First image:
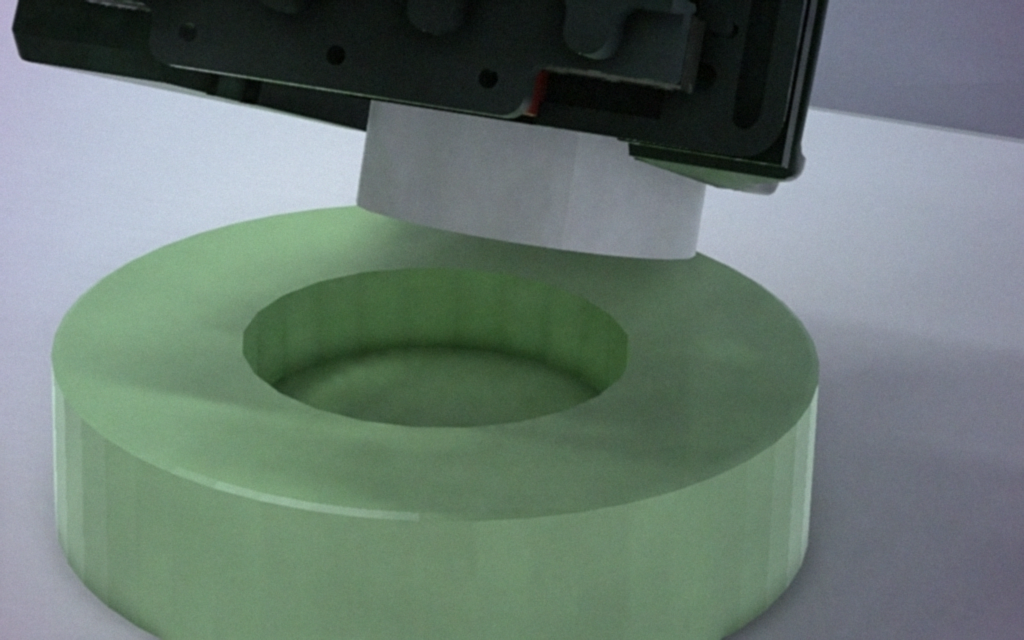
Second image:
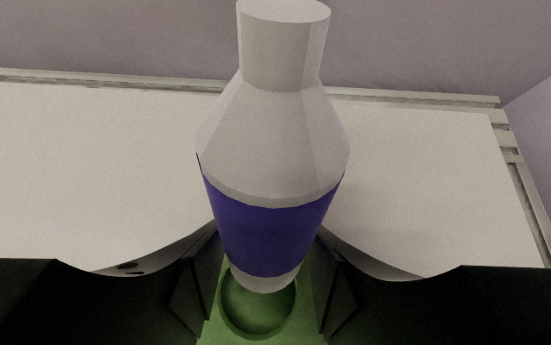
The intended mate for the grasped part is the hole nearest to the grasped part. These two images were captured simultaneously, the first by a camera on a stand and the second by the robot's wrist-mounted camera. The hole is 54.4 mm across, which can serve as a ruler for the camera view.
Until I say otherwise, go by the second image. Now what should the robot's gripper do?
Swing the grasped part's rear end 18.7° down in the image, pivoting on its leading end. Move the grasped part 4 mm left and 25 mm down in the image. Then guide it straight in.
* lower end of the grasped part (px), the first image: (525, 228)
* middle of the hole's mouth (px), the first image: (436, 344)
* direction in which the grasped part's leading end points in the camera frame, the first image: [-0.15, 0.98, 0.11]
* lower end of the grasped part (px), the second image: (265, 252)
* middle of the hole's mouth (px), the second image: (258, 292)
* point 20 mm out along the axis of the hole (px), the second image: (257, 296)
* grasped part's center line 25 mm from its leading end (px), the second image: (266, 237)
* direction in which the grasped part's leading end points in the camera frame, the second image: [-0.06, 0.64, 0.77]
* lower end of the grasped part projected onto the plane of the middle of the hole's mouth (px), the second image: (265, 253)
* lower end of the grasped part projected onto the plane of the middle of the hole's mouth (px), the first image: (523, 284)
